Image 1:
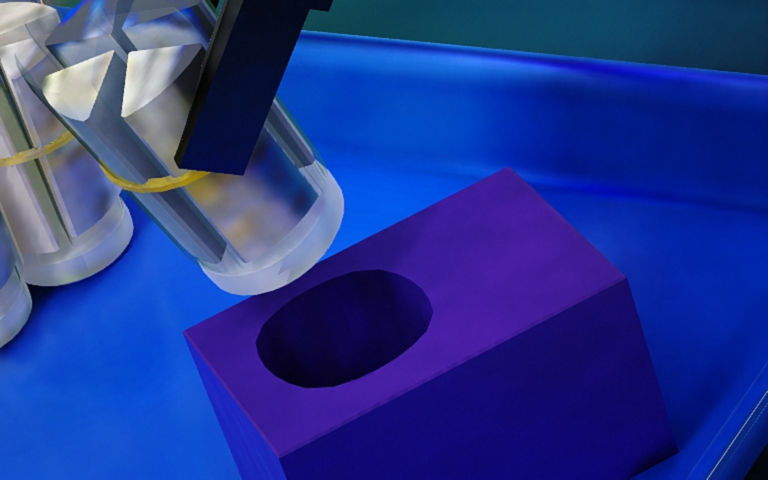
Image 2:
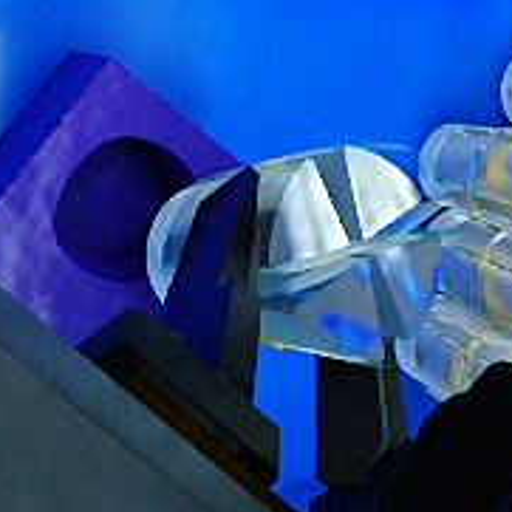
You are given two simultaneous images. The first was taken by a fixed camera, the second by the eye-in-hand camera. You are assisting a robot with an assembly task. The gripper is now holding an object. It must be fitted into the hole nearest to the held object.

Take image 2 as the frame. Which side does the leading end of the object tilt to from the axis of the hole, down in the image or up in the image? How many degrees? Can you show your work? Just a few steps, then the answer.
Leading end at [206, 251]
50 mm back along its center line: [310, 250]
If it were straight, that would be at [292, 315]
The difference has a component of 58.9 px up in the image
At about 4.56 px/mm, that's 58.9 / 4.56 = 12.9 mm
Its back end leans asin(12.9 / 50) = 15° that way, so its leading end points down in the image
=> Down, 15°
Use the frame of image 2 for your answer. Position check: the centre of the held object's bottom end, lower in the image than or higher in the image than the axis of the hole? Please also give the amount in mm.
Lower, 9.3 mm
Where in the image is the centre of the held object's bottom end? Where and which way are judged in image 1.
[277, 234]
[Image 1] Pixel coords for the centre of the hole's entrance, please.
[343, 327]
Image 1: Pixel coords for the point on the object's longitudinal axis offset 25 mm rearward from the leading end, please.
[222, 167]
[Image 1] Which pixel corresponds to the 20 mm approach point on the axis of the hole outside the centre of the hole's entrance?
[318, 259]
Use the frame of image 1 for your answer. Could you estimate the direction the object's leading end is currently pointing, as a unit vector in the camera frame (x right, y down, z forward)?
[0.47, 0.60, 0.65]
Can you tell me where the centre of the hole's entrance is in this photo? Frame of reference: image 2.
[128, 209]
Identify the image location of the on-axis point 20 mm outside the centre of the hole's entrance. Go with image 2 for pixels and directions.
[150, 226]
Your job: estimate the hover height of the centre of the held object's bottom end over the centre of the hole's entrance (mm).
18.7 mm
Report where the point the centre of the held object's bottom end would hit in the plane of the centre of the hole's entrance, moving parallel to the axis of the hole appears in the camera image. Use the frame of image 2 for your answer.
[183, 234]
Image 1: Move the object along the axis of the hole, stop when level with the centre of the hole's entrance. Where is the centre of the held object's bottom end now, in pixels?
[300, 297]
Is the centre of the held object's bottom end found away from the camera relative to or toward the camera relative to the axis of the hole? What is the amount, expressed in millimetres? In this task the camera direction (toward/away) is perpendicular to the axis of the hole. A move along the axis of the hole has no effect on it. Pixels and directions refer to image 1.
Away, 17.5 mm
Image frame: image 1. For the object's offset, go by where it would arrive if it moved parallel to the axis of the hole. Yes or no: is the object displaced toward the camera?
No
